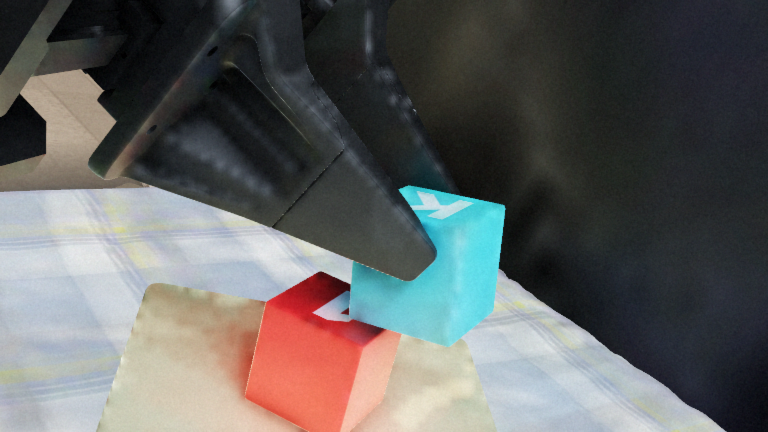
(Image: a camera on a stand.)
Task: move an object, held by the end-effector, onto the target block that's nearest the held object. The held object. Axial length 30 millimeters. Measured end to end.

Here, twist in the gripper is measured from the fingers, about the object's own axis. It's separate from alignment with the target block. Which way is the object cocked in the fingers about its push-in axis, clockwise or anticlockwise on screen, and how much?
clockwise, 10°
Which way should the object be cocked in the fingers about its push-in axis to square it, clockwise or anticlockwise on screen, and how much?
anticlockwise, 10°
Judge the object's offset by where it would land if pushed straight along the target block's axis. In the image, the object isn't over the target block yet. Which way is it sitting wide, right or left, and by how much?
Right, 22 mm
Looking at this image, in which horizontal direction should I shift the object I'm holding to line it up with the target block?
To the left.
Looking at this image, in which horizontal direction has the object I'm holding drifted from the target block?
To the right.
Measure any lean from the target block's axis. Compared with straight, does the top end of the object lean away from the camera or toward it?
away
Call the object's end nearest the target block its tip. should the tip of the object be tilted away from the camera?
yes
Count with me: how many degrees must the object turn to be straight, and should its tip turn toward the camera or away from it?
3 degrees, away from the camera.
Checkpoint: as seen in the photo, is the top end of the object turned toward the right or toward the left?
left
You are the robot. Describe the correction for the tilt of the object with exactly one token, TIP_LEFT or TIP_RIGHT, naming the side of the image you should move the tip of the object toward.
TIP_LEFT
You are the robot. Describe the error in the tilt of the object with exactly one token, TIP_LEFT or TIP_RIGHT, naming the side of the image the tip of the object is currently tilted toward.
TIP_RIGHT
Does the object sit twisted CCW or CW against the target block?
It sits twisted 4° CW.
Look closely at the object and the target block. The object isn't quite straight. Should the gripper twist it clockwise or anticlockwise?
anticlockwise
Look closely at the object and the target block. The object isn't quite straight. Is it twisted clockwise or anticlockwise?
clockwise
